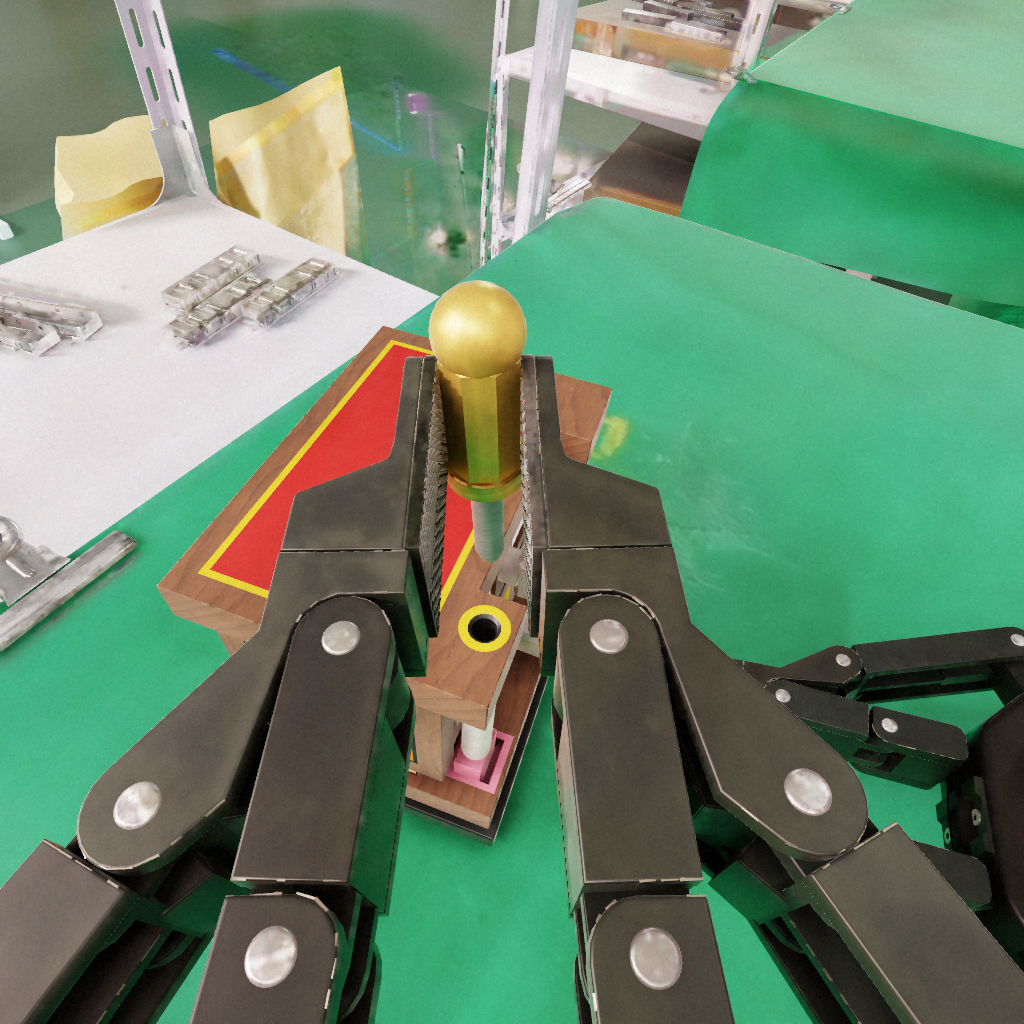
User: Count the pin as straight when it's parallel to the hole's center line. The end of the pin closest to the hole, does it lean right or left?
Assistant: It leans right.
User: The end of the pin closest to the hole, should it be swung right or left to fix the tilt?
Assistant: It should be swung left.
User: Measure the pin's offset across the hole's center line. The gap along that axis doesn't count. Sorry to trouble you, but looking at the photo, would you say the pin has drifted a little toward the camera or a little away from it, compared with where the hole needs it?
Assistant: toward
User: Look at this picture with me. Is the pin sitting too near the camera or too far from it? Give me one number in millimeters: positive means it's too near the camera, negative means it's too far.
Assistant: +2 mm
